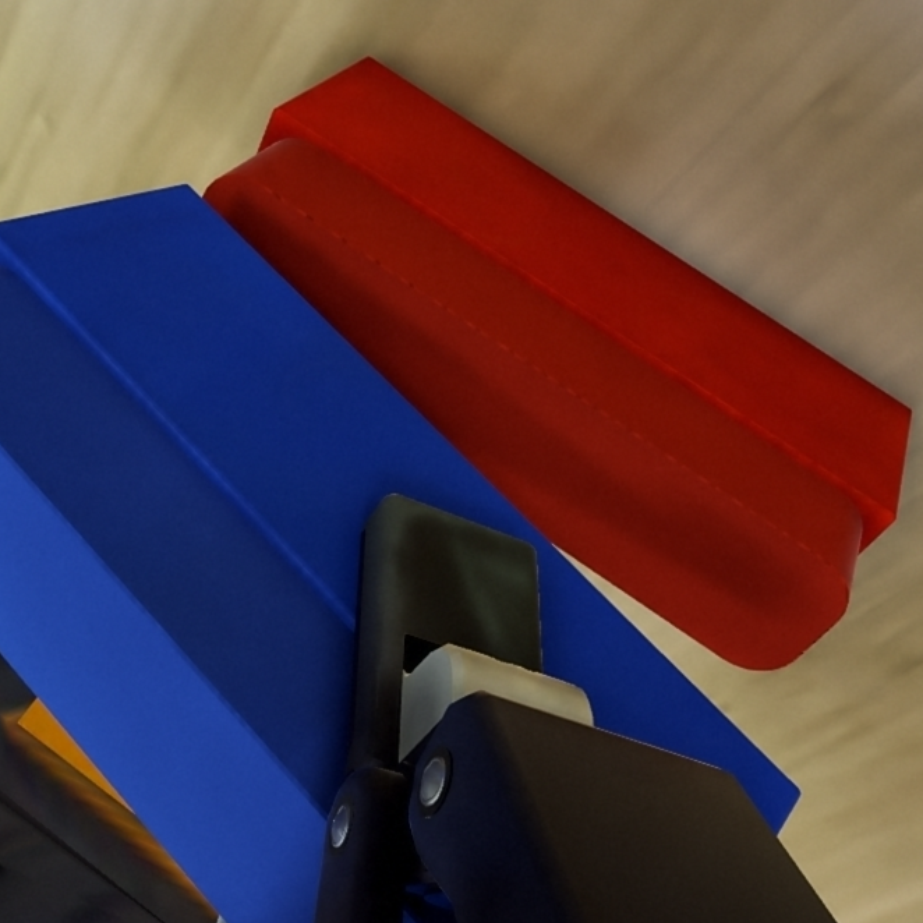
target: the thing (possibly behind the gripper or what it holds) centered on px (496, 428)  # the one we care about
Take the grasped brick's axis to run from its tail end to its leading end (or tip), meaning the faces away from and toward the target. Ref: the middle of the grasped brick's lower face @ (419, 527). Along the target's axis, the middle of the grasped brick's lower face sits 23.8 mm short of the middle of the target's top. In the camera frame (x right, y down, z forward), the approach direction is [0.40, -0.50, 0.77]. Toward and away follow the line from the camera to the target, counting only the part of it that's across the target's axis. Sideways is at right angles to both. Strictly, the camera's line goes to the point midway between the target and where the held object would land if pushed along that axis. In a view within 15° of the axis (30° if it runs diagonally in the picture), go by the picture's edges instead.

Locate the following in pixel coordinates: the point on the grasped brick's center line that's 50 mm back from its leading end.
(185, 680)
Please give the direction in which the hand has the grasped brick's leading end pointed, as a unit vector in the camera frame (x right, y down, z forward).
[0.57, -0.32, 0.76]
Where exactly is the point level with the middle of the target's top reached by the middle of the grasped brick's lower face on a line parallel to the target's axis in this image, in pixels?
(475, 449)
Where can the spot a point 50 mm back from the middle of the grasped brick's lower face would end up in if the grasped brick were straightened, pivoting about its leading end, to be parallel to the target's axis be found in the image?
(254, 756)
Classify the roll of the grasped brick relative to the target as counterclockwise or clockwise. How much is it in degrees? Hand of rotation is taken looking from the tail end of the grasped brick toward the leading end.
Clockwise, 3°
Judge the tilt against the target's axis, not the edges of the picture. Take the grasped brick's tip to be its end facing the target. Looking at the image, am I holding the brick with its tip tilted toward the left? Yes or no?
No
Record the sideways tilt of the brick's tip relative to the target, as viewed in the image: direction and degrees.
Right, 14°
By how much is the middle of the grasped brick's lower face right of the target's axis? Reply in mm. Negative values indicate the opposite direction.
-0.9
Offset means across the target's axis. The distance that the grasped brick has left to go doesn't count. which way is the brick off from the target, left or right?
left
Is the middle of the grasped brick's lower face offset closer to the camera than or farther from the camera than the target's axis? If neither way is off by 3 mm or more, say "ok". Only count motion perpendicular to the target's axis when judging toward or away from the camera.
Farther
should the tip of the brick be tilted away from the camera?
no
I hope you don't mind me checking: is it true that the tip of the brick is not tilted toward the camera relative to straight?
Yes
